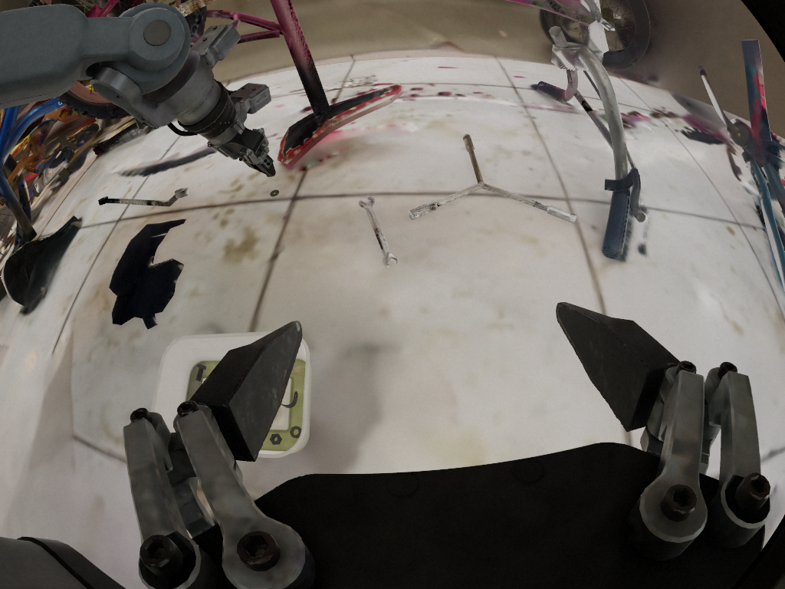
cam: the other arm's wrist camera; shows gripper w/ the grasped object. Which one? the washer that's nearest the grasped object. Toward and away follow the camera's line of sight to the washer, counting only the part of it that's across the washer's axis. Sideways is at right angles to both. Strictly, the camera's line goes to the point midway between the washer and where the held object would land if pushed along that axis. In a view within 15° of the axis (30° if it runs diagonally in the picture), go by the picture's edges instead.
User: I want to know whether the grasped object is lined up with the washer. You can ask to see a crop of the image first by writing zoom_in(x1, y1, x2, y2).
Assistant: zoom_in(230, 130, 330, 230)
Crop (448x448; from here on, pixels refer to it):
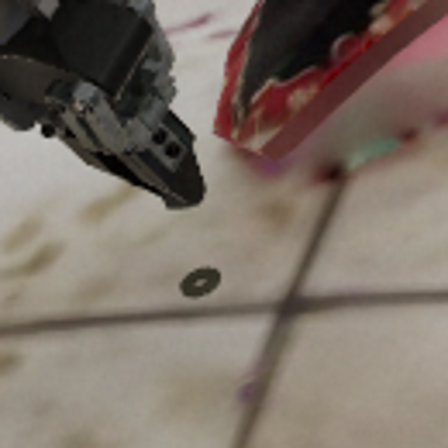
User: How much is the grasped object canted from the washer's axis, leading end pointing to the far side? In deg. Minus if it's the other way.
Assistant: 6
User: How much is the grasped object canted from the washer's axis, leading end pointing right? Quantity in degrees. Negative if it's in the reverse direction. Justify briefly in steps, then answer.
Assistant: Leading end at (183, 197)
10 mm back along its center line: (177, 176)
If it were straight, that would be at (175, 175)
The difference has a component of 1.8 px right
At about 2.8 px/mm, that's 1.8 / 2.8 = 0.6 mm
Its top leans asin(0.6 / 10) = 3° that way, so its leading end points left
Final answer: -3
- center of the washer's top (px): (199, 280)
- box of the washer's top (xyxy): [179, 266, 219, 294]
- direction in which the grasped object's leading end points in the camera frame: [-0.02, 0.49, 0.87]
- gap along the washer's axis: 34.0 mm
